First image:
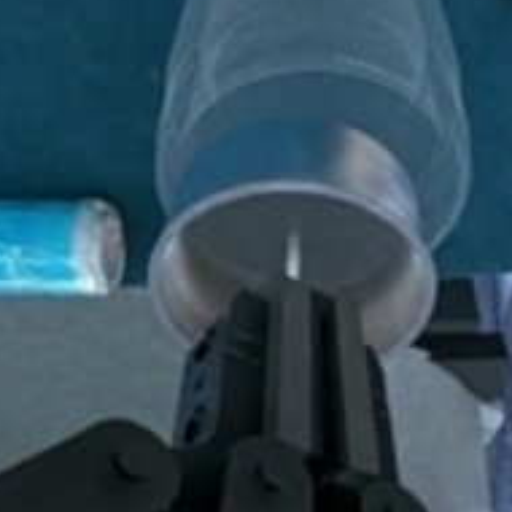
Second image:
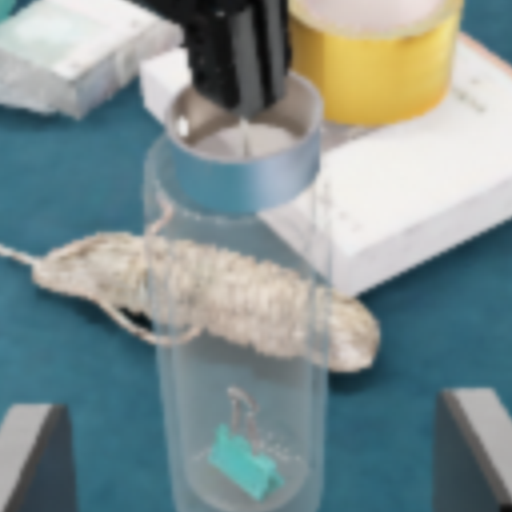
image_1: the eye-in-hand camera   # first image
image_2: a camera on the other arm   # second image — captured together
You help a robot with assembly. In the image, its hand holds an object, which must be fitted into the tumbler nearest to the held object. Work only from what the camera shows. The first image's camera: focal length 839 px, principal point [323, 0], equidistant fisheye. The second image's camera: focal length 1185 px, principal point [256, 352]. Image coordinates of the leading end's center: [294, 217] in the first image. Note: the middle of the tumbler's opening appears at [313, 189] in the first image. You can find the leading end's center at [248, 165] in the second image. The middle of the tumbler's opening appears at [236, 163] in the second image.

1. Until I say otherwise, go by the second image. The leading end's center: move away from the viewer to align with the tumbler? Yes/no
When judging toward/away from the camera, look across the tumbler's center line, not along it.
yes

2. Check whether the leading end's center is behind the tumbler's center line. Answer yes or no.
no

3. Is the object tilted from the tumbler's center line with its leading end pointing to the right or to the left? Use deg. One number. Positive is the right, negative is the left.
3
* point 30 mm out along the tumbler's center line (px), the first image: [313, 305]
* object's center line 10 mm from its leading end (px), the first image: [293, 251]
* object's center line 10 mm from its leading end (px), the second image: [246, 140]
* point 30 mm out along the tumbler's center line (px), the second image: [233, 87]
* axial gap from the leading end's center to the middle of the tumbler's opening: 2.8 mm
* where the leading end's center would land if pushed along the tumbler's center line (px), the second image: [248, 172]
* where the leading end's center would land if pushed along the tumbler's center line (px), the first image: [295, 208]
